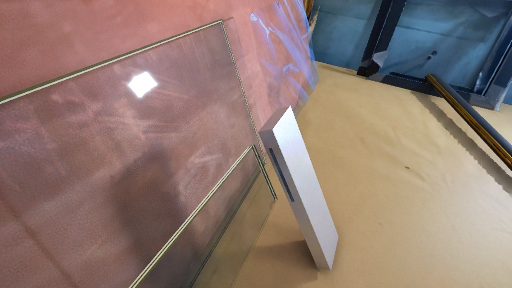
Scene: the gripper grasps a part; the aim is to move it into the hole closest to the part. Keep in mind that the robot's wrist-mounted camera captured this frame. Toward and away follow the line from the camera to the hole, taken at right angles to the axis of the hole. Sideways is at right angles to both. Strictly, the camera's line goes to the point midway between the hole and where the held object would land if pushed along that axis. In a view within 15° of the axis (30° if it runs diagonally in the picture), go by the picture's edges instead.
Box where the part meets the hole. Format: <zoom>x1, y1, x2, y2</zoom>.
<zoom>150, 68, 370, 288</zoom>
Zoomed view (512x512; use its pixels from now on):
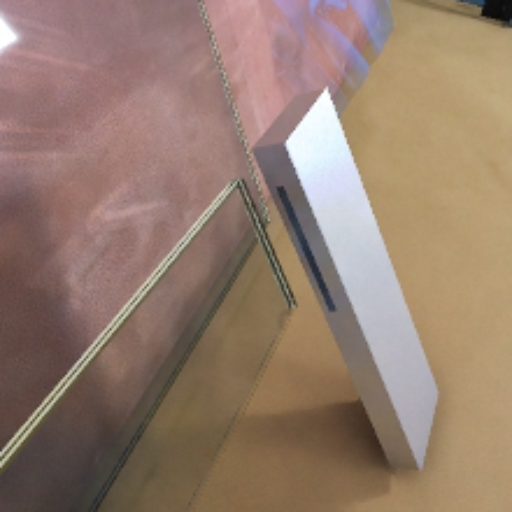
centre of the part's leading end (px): x=269, y=242
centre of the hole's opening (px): x=307, y=252
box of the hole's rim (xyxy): [275, 186, 337, 311]
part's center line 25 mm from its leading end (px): x=236, y=293
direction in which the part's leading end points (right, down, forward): [0.41, -0.51, 0.75]
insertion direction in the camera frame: [0.41, -0.53, 0.74]
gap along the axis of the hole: 8 mm
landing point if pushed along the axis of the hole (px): x=278, y=227
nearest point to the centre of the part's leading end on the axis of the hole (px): x=299, y=267
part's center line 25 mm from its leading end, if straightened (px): x=236, y=294
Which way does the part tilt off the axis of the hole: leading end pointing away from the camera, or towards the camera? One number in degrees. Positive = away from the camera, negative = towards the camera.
+1
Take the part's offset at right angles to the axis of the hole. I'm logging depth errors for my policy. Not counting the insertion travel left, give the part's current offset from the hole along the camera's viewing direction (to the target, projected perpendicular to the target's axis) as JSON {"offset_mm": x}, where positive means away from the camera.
{"offset_mm": -3}
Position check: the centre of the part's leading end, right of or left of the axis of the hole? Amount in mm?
12 mm left
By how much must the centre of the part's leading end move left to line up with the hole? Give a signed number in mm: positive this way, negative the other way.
-12
